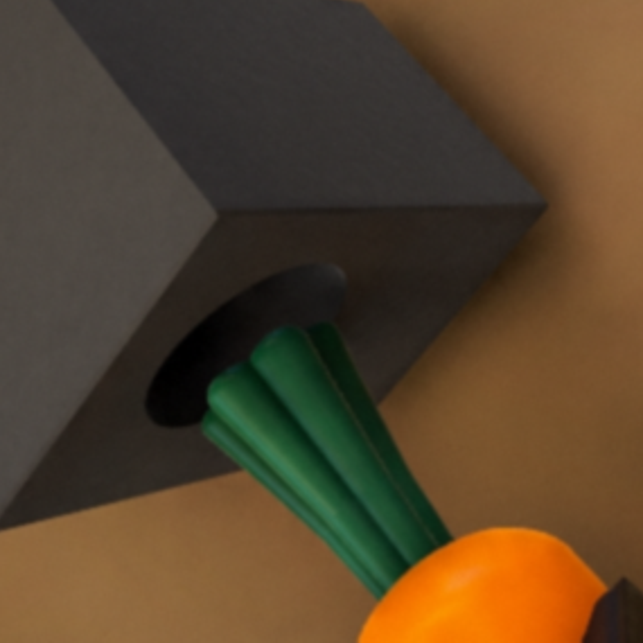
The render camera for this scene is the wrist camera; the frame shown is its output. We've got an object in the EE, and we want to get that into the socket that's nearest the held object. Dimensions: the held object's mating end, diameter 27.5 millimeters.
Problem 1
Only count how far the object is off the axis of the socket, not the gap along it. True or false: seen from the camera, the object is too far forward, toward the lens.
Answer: True
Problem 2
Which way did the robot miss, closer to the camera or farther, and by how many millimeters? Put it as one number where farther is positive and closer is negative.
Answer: -1.9 mm
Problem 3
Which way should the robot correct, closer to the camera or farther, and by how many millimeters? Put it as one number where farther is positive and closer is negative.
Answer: +1.9 mm
